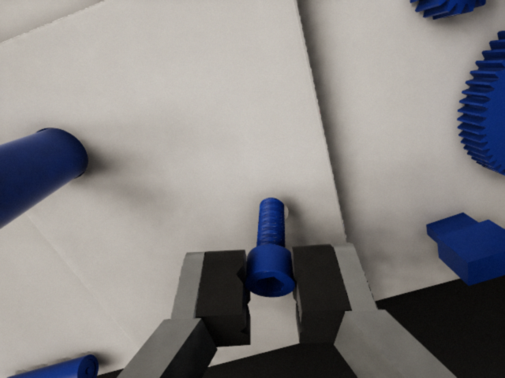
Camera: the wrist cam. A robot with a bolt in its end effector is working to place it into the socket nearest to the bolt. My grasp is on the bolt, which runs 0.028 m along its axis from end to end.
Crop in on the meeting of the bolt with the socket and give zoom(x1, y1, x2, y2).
zoom(210, 130, 390, 310)
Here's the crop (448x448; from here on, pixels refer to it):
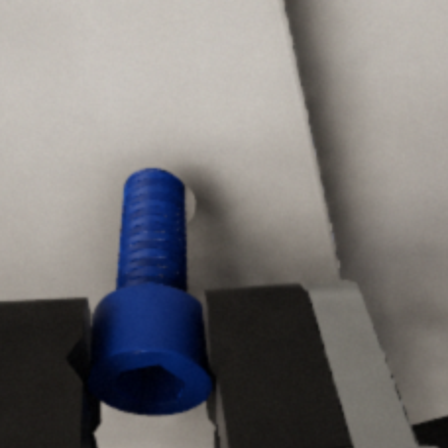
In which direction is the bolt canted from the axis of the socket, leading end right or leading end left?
Right
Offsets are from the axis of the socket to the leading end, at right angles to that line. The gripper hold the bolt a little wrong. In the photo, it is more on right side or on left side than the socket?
Left side
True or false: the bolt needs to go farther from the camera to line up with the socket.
True
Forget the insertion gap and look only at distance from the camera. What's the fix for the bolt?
Move it away from the camera.
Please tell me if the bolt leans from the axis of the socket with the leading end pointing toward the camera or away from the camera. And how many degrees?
13 degrees toward
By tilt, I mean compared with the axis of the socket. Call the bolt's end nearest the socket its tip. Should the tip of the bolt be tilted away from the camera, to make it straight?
Yes
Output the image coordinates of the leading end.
[154, 188]
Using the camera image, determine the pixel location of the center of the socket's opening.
[164, 206]
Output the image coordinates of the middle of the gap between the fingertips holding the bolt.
[146, 314]
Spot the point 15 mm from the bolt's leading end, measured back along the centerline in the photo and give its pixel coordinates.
[151, 279]
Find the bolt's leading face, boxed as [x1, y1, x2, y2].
[123, 166, 185, 210]
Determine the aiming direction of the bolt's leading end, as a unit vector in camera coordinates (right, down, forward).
[0.07, -0.65, 0.76]
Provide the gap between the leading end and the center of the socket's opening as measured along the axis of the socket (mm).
6.8
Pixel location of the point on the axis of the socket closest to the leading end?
[170, 231]
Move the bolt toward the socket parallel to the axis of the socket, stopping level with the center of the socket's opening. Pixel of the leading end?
[148, 165]
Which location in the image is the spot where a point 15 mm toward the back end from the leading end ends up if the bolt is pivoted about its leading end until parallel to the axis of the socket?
[170, 253]
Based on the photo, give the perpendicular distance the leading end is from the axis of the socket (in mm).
7.2
